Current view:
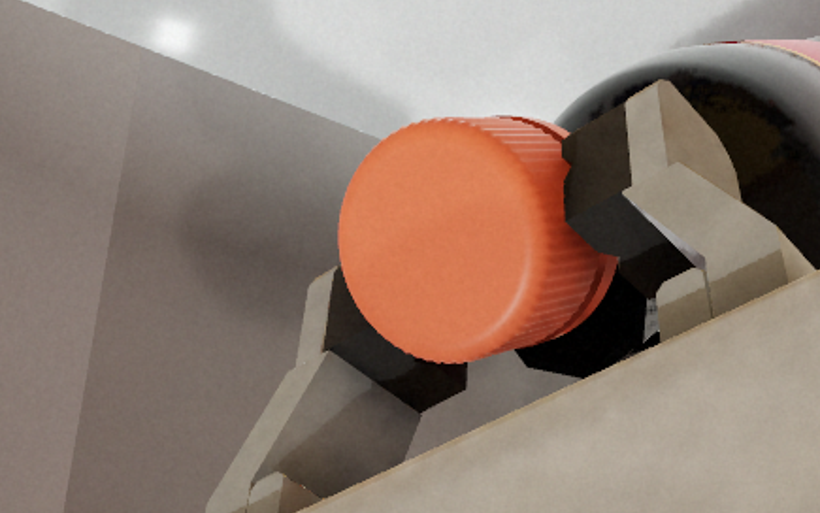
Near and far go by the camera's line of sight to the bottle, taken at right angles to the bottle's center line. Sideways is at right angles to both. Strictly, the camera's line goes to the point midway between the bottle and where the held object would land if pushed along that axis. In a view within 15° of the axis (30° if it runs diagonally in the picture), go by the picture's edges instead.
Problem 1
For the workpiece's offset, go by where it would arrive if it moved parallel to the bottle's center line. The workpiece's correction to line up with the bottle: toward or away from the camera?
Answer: Toward
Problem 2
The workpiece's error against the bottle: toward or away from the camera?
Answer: Away
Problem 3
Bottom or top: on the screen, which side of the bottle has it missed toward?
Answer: top
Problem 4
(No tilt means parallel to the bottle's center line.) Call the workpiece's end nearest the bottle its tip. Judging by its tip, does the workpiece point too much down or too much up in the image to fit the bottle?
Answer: down
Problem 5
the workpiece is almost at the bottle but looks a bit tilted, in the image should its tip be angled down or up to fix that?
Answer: its tip should be angled up.
